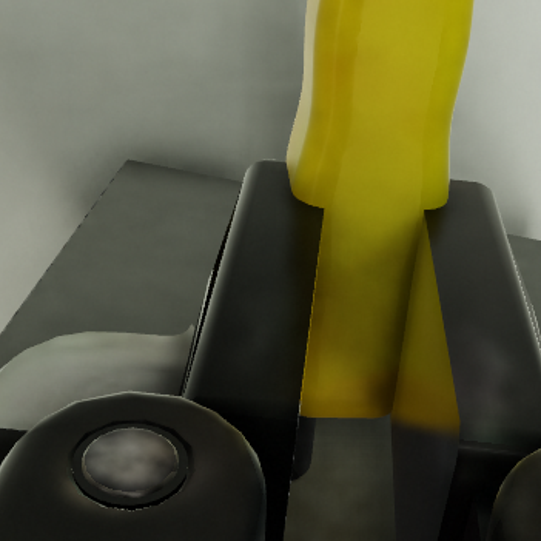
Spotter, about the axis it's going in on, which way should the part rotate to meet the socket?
Clockwise
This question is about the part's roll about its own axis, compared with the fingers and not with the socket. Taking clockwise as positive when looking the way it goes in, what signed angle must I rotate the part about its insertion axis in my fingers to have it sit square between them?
9°
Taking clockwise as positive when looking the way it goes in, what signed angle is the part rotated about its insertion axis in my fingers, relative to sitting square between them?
-9°
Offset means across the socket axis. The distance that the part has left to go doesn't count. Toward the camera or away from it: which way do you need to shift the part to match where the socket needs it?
Toward
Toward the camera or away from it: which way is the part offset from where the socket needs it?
Away
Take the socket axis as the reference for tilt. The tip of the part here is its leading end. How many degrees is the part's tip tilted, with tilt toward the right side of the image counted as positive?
4°
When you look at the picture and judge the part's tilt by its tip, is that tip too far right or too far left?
The tip is too far right.
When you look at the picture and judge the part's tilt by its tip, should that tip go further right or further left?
The tip should go further left.
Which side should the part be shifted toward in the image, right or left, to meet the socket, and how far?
Left, 9.1 mm
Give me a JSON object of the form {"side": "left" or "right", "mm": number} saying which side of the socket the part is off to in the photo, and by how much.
{"side": "right", "mm": 9.1}
